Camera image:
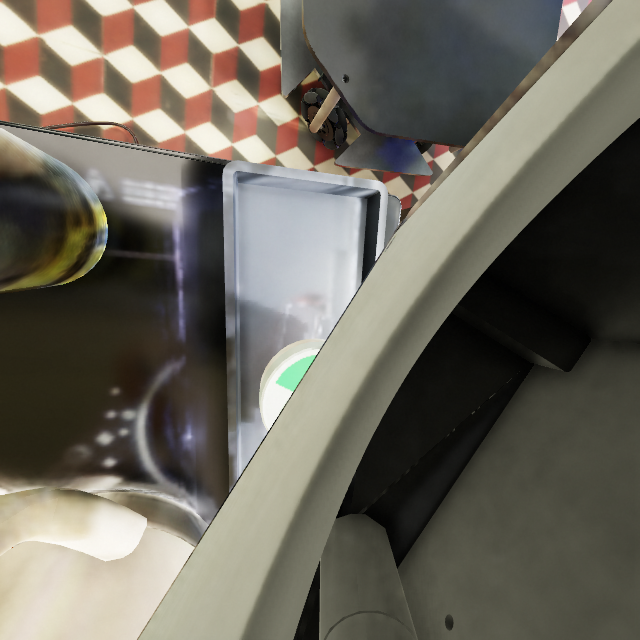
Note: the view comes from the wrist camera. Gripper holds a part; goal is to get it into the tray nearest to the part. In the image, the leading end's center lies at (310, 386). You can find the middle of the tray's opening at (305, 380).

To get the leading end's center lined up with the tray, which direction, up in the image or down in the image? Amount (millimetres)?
3.8 mm down
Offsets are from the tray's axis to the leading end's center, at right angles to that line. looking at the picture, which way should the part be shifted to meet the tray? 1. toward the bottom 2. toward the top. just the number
1
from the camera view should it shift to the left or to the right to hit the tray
to the right
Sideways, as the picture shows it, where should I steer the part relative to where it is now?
Further right
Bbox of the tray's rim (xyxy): [232, 170, 380, 548]
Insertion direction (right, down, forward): [-0.30, -0.20, 0.93]
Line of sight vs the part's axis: 30°
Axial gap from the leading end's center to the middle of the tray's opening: 17.3 mm
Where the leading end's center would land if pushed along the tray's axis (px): (303, 374)
